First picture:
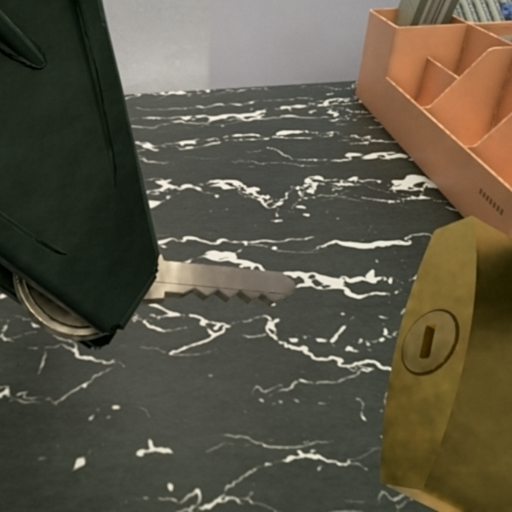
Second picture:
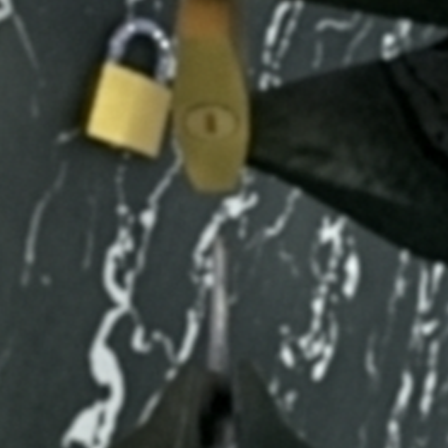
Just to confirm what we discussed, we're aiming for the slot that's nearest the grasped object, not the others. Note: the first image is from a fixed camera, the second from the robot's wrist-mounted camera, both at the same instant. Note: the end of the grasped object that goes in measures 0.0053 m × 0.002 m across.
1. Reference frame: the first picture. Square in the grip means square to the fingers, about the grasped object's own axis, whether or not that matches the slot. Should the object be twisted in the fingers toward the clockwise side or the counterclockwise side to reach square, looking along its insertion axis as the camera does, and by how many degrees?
the clockwise side, 15 degrees

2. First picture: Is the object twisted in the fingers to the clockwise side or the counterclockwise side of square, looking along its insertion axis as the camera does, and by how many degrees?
the counterclockwise side, 15 degrees

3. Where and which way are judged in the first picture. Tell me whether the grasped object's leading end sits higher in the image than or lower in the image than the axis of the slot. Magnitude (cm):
lower, 0.21 cm

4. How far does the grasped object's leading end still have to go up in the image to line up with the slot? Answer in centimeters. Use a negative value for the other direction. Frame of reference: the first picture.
0.21

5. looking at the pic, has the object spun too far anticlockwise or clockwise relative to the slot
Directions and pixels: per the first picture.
anticlockwise

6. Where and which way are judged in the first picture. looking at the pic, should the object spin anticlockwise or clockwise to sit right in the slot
clockwise

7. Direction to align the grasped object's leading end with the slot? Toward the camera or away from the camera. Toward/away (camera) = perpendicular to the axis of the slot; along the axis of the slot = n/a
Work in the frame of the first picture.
away

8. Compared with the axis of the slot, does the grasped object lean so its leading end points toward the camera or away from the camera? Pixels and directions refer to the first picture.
away

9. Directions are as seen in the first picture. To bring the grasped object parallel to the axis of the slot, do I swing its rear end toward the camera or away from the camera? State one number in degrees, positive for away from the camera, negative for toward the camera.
9
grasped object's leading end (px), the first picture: (292, 286)
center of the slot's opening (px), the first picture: (427, 341)
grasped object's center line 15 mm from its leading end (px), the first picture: (200, 278)
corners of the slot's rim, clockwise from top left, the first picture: (425, 325), (436, 323), (430, 358), (418, 359)
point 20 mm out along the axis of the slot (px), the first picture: (324, 287)
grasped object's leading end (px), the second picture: (220, 237)
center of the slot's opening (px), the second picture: (210, 123)
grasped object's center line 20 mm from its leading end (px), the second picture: (218, 342)
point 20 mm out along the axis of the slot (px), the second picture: (207, 199)
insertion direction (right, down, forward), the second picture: [0.01, -0.79, 0.62]
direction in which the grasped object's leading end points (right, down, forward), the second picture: [0.01, -0.96, 0.28]
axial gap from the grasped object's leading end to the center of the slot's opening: 2.64 cm
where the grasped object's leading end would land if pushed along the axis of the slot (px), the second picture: (222, 134)
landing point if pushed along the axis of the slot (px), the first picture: (435, 360)

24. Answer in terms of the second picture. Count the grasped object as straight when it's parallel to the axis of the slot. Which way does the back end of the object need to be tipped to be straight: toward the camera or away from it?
The back end needs to be tipped toward the camera.

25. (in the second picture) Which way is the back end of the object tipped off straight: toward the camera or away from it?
The back end is tipped away from the camera.
